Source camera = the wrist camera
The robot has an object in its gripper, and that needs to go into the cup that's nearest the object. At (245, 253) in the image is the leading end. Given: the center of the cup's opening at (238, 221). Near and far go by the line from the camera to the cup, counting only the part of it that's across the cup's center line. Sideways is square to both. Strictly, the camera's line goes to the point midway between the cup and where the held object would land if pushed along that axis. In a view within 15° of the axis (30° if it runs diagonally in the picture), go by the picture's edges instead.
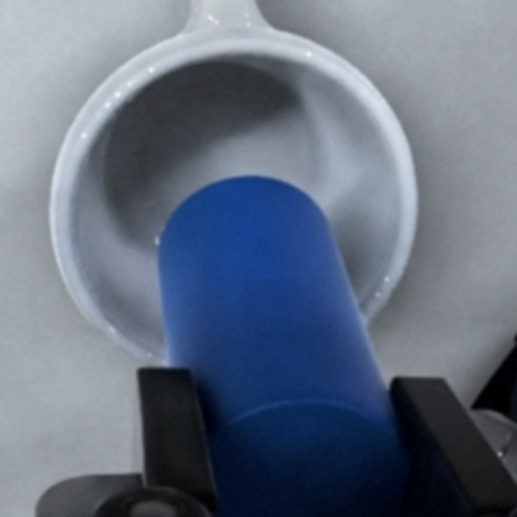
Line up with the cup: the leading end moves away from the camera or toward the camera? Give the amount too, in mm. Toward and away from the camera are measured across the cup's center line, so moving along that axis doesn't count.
toward, 3.6 mm
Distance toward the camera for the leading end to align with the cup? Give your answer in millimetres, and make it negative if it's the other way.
+3.6
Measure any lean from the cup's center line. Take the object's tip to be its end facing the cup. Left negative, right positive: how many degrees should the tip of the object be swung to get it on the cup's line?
-7°
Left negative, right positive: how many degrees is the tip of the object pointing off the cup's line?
7°
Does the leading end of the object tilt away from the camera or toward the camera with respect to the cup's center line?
toward
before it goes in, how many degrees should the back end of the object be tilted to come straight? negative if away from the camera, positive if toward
+10°
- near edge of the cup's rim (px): (164, 74)
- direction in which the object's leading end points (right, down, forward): [-0.01, -0.49, 0.87]
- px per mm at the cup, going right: 5.9
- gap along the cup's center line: 5.9 mm
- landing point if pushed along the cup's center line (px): (240, 242)
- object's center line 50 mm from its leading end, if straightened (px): (303, 372)
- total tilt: 12 deg
